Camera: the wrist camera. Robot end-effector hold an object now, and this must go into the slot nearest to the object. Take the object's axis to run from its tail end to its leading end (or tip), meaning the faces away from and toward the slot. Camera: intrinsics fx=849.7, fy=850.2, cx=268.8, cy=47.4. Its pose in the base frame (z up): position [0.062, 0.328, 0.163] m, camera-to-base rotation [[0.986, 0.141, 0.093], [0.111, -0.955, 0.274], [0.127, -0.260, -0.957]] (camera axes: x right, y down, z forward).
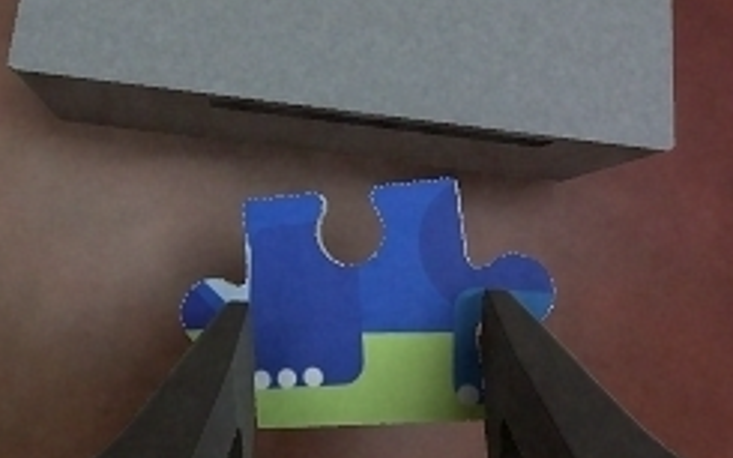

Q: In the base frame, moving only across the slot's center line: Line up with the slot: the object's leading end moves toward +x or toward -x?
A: +x
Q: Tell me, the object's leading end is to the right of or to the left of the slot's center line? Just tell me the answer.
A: Left
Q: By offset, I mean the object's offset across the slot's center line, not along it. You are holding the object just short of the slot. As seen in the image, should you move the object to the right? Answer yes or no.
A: Yes
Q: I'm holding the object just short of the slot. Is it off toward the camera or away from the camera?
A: It's off toward the camera.
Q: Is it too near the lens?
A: Yes
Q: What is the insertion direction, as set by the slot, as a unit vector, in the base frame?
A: [0.00, 1.00, 0.00]
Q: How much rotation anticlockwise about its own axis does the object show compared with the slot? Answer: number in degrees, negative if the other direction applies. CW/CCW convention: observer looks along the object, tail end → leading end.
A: +21
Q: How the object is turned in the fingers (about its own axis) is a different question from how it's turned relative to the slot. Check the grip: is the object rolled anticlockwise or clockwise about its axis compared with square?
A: Anticlockwise
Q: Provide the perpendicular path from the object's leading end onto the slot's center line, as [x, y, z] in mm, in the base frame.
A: [6.8, 0.0, -12.0]
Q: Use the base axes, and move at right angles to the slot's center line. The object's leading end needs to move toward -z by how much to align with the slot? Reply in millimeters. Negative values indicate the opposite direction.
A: +12
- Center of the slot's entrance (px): [380, 123]
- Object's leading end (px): [347, 190]
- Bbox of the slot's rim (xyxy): [210, 98, 556, 147]
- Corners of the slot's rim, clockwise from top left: [210, 98], [556, 141], [540, 147], [210, 106]
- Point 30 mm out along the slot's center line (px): [364, 326]
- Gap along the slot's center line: 12 mm
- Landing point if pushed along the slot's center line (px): [355, 102]
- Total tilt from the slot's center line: 10°
